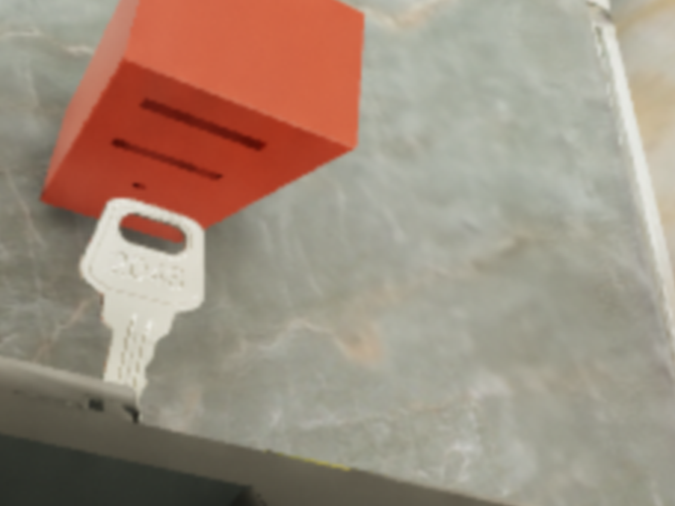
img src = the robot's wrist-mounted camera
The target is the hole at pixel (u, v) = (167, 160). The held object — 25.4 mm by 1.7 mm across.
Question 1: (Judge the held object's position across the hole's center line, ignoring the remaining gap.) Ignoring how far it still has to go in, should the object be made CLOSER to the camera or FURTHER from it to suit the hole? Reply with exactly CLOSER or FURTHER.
FURTHER
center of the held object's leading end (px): [158, 209]
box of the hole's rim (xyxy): [110, 137, 223, 180]
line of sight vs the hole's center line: 65°
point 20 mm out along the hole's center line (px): [150, 240]
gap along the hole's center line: 17.2 mm
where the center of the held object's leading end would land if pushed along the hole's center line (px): [173, 134]
